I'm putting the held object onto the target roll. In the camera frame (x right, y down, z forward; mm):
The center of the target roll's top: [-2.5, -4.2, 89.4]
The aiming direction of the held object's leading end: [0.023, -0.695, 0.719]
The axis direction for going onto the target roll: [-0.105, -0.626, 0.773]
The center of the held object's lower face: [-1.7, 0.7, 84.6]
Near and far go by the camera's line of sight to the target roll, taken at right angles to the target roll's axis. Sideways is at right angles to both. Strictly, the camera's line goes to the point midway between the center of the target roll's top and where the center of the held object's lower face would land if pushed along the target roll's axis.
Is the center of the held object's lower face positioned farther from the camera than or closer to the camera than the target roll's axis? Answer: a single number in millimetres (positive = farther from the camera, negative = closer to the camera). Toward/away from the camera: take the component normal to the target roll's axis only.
1
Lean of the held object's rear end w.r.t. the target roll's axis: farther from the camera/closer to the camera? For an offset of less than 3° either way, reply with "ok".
Farther
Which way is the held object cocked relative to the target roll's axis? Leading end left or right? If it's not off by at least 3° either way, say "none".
Right
